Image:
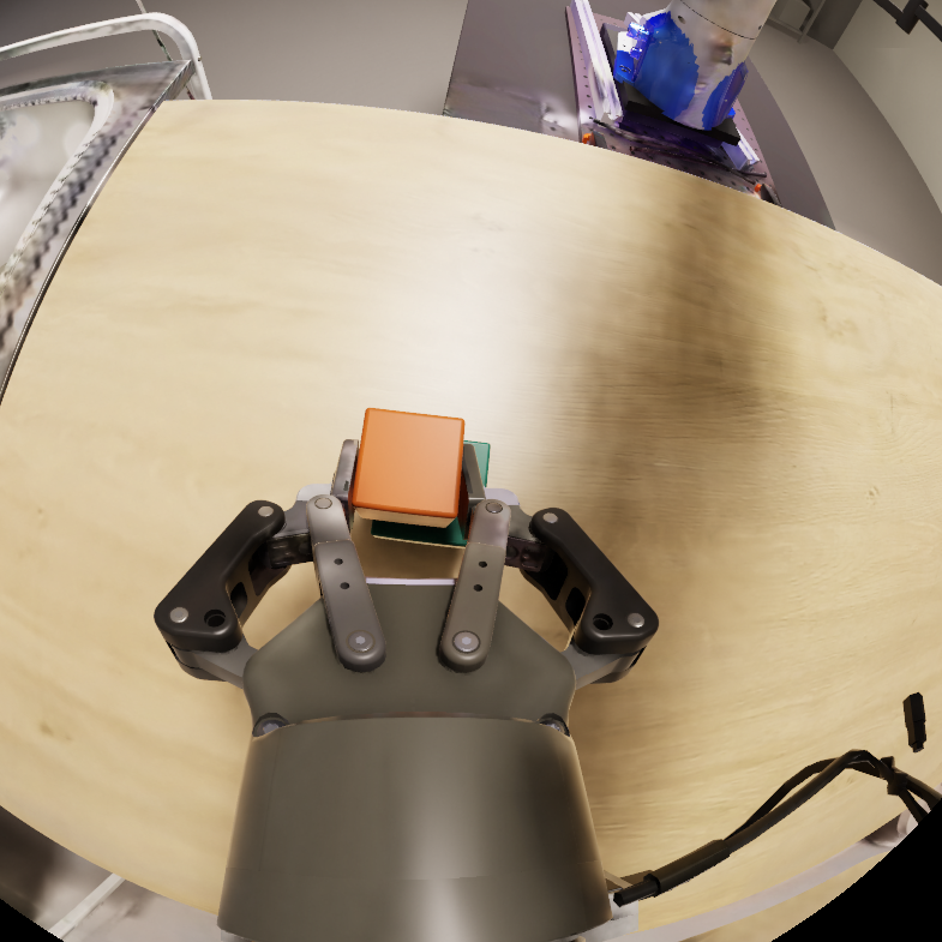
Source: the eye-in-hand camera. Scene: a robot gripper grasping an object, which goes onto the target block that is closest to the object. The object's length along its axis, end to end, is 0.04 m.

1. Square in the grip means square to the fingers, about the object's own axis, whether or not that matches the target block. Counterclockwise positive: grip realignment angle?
+5°
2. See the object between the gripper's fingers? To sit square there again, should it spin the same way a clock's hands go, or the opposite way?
It should spin the opposite way to a clock's hands, by 5°.
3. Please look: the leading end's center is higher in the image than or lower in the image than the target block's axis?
Higher
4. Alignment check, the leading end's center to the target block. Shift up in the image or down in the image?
Down
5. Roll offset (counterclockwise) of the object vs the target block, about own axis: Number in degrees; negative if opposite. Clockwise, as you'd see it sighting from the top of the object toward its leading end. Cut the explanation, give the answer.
1
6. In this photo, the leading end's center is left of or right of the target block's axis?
Left
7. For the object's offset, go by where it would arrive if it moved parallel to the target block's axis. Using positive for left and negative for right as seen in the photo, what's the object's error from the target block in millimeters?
+11.4 mm
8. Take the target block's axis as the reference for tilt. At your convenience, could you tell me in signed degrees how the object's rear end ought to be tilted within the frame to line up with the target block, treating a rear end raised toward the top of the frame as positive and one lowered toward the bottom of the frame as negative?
-3°
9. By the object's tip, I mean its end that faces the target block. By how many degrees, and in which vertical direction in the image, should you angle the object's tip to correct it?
3° up
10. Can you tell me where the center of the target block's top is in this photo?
[432, 488]
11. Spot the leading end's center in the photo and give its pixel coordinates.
[408, 481]
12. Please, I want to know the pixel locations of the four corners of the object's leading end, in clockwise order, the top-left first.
[370, 435], [454, 445], [447, 528], [358, 517]
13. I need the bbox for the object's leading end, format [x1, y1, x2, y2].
[358, 435, 454, 528]
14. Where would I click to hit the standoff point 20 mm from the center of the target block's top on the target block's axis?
[436, 482]
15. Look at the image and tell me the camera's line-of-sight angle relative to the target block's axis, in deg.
9°
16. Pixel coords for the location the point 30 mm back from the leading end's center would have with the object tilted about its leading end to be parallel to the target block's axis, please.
[410, 470]
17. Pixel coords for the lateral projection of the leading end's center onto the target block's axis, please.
[433, 487]
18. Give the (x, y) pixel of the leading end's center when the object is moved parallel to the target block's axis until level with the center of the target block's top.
[407, 482]
